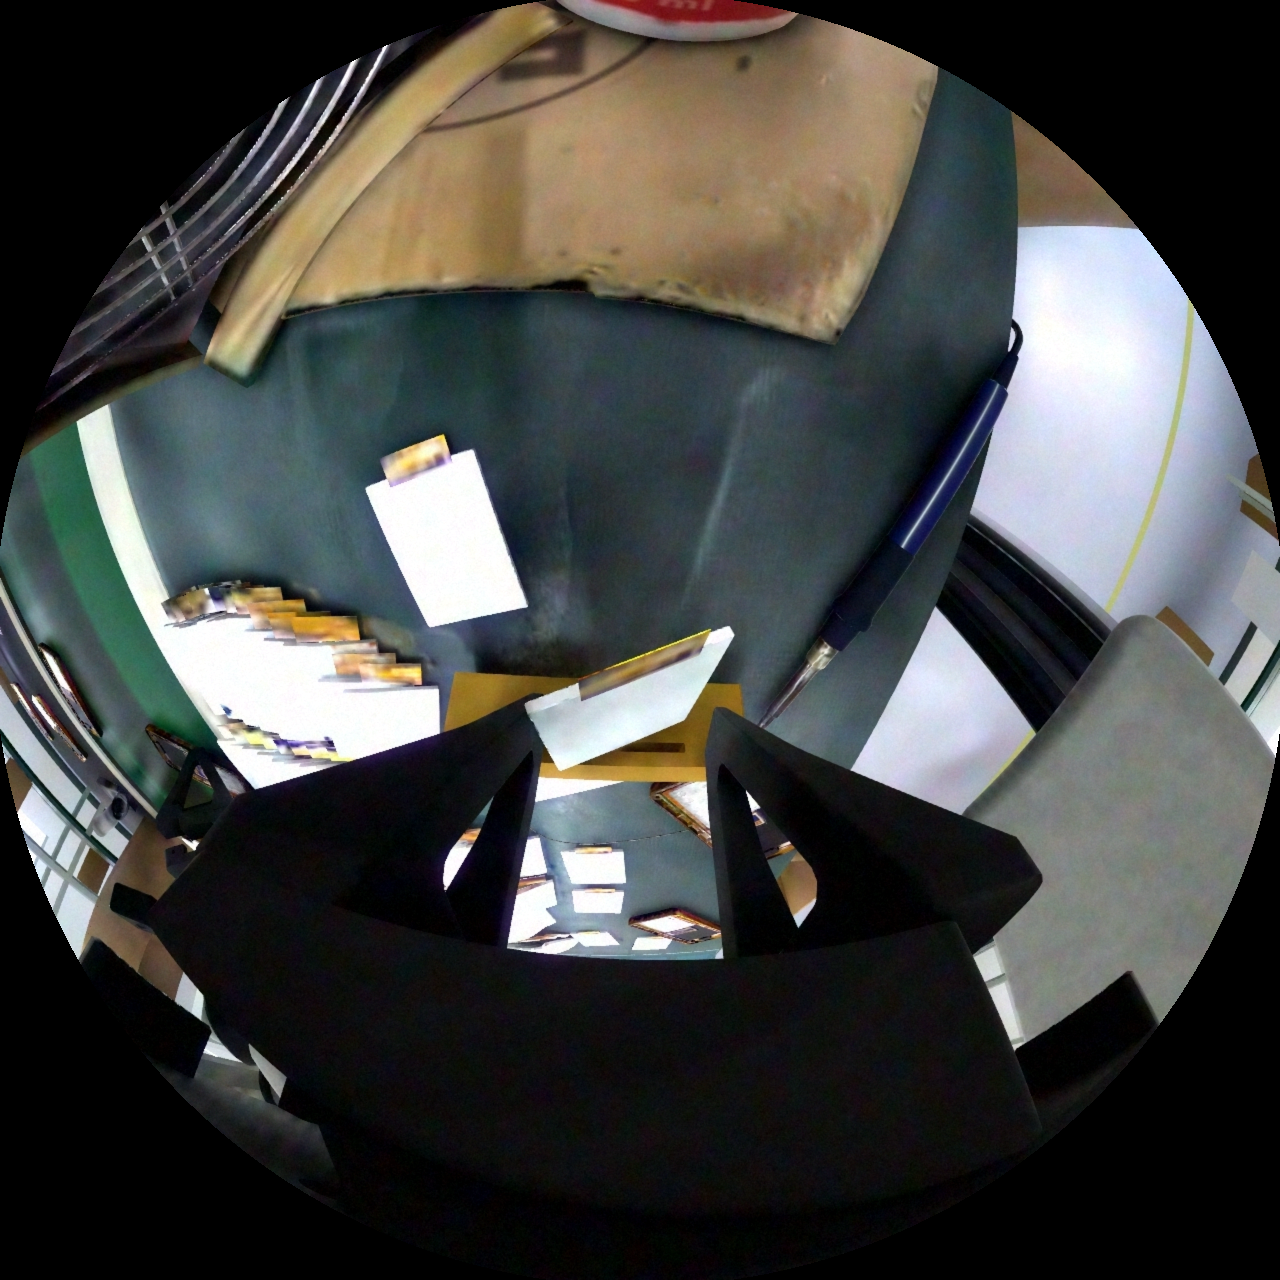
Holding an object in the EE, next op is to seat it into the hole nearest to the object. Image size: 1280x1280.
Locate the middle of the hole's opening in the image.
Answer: [620, 746]
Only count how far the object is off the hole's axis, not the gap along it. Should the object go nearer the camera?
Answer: No
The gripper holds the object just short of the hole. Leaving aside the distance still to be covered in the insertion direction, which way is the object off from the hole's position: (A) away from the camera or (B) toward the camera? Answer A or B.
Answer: B
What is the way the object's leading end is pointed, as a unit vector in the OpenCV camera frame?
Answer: [-0.09, 0.44, 0.89]
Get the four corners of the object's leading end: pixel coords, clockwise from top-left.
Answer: [556, 764], [681, 713], [684, 720], [559, 771]
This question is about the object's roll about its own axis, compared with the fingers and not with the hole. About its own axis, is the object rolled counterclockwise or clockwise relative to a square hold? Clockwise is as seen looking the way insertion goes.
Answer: counterclockwise
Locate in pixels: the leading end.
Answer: [622, 742]
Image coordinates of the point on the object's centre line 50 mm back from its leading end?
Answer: [635, 685]
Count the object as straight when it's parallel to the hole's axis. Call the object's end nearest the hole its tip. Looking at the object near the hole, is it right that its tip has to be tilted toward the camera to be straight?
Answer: Yes
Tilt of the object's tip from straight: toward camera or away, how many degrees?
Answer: Away, 6°
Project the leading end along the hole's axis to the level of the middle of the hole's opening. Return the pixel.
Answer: [620, 752]
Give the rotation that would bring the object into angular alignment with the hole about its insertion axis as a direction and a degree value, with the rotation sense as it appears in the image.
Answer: clockwise 24 deg
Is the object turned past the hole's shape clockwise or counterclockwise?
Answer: counterclockwise
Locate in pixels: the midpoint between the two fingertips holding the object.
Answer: [627, 723]
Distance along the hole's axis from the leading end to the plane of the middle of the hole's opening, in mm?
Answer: 10 mm
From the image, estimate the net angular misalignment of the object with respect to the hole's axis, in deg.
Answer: 6°
